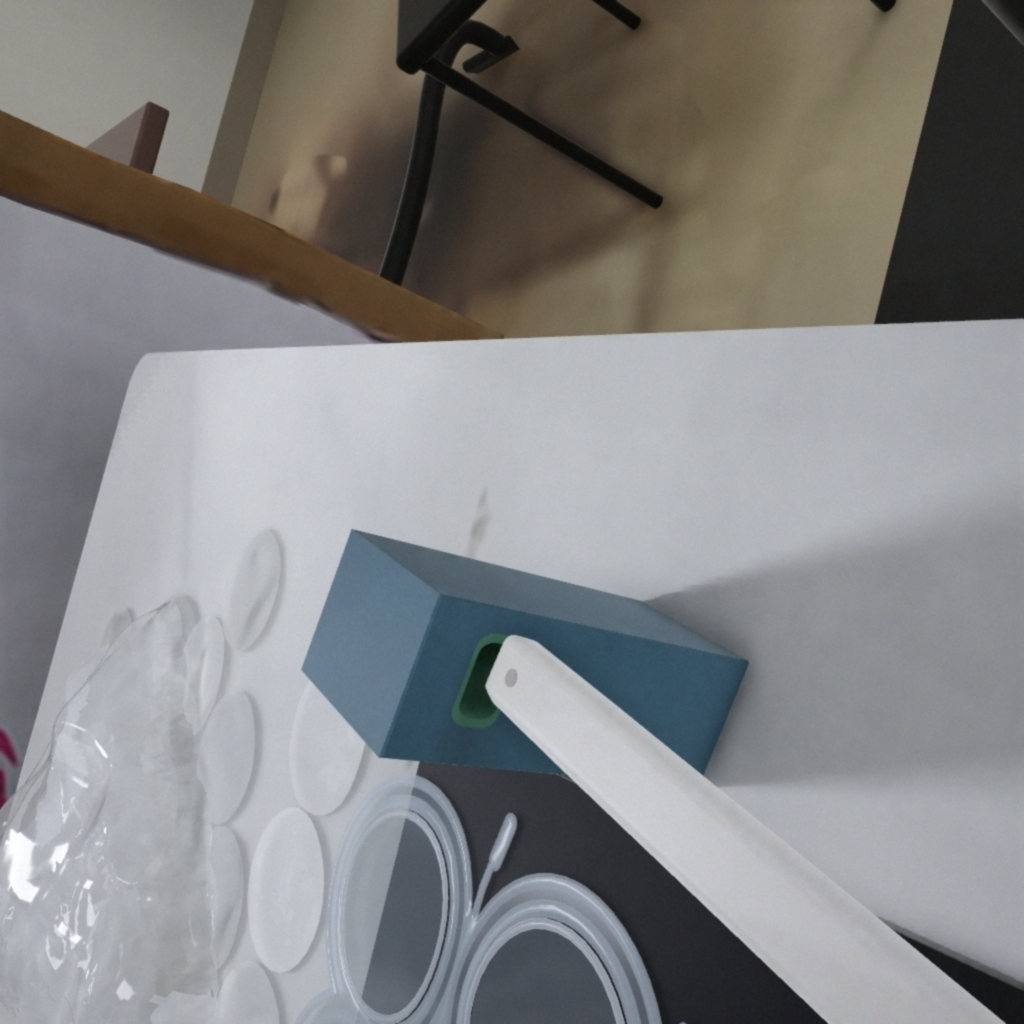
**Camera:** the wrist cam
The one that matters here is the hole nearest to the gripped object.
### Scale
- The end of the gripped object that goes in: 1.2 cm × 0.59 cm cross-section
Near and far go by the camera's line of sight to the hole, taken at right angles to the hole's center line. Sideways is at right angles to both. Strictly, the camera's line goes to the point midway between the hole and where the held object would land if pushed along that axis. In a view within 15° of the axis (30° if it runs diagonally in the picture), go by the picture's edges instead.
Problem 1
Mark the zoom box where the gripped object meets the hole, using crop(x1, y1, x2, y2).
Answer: crop(370, 510, 730, 870)
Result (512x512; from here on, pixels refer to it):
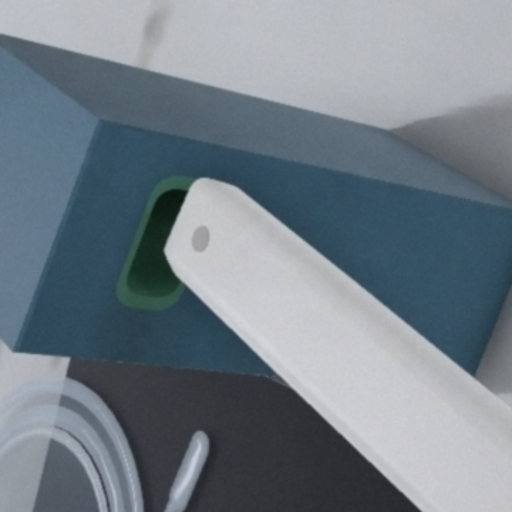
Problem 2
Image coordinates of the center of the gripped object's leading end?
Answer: (189, 216)
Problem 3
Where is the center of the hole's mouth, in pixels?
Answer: (167, 243)
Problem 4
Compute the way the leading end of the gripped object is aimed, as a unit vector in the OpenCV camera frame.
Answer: [-0.50, -0.31, 0.81]
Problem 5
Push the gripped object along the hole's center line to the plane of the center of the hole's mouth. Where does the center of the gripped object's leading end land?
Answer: (150, 186)
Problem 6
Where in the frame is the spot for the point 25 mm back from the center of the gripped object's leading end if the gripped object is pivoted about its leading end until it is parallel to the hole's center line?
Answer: (317, 314)
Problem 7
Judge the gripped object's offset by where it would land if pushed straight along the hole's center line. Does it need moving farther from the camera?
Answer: Yes.
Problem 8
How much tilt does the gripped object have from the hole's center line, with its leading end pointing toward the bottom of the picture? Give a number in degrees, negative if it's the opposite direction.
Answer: -2
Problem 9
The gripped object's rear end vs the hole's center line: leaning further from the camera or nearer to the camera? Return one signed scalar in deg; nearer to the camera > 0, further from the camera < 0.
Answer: 1
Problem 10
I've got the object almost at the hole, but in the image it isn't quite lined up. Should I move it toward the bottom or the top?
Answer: bottom
